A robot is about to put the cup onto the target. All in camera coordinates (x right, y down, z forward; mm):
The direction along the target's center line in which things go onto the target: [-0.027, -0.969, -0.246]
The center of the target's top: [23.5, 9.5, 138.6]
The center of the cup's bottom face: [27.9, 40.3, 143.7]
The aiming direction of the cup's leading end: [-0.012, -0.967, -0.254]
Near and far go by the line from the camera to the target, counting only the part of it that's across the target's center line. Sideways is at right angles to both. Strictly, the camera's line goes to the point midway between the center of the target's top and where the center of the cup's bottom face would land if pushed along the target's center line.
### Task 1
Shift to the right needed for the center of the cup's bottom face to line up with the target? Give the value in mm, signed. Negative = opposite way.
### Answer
-4
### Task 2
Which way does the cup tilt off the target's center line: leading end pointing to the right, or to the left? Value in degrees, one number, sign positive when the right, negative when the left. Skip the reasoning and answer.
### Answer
0.9
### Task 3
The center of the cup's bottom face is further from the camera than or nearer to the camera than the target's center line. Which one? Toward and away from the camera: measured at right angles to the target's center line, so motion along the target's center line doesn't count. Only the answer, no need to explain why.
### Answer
Nearer
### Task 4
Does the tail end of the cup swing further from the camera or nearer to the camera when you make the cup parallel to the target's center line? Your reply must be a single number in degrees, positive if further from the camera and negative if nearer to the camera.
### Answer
-0.3
